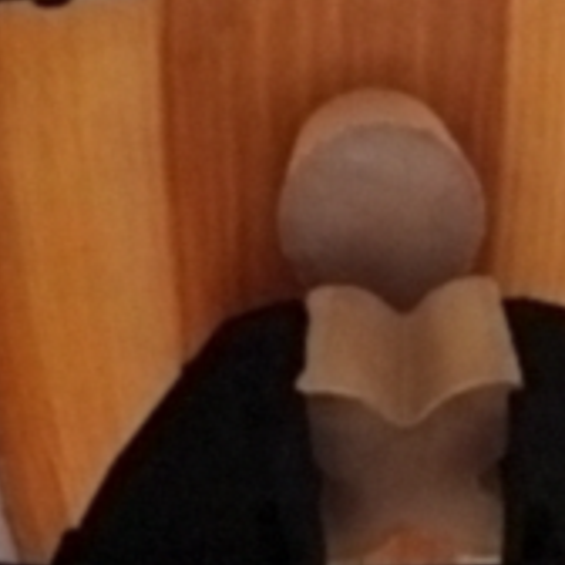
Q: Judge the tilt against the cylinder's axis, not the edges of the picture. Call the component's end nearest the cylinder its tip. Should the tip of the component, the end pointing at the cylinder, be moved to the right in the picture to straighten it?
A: No
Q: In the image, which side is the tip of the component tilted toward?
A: Right
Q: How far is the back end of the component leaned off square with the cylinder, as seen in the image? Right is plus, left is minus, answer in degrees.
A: -4°
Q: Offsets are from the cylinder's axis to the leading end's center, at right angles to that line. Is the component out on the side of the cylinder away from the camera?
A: Yes
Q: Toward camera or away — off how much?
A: 16.5 mm away from the camera.
